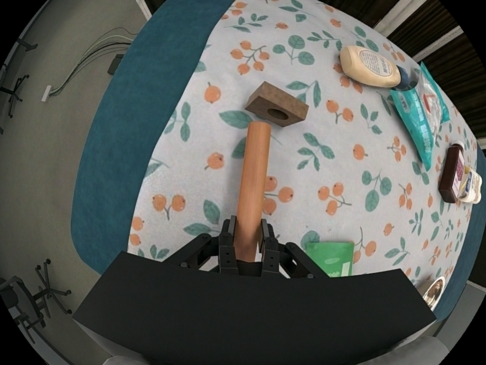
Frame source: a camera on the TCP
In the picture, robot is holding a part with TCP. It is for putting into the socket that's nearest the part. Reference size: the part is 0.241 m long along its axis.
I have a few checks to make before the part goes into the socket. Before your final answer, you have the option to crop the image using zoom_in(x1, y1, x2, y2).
zoom_in(190, 70, 330, 210)
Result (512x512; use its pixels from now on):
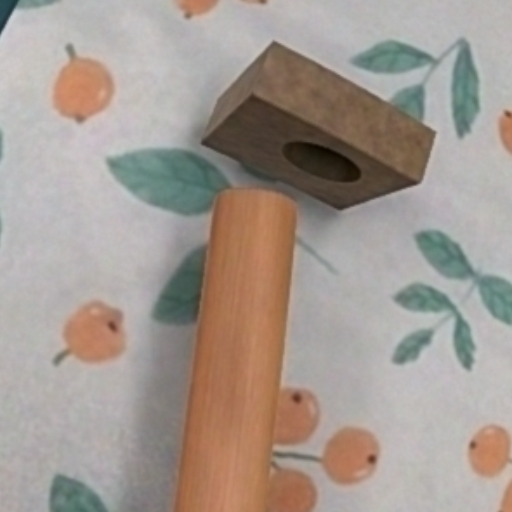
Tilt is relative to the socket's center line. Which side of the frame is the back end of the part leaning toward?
Right
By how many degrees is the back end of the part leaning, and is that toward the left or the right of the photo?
13.0°, toward the right.
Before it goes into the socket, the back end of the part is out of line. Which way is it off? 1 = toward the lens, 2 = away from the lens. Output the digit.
1
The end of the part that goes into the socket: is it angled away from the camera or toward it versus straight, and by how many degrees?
Away from the camera, 1.9°
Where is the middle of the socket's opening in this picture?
[321, 162]
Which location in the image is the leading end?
[256, 201]
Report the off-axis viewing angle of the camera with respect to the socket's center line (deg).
67.3
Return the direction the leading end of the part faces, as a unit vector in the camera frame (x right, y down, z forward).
[0.12, -0.99, 0.02]
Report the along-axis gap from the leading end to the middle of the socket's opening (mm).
20.8
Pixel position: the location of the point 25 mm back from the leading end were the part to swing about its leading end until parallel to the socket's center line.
[230, 273]
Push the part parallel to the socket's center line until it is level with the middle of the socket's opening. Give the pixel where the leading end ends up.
[277, 144]
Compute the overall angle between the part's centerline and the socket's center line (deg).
13.1
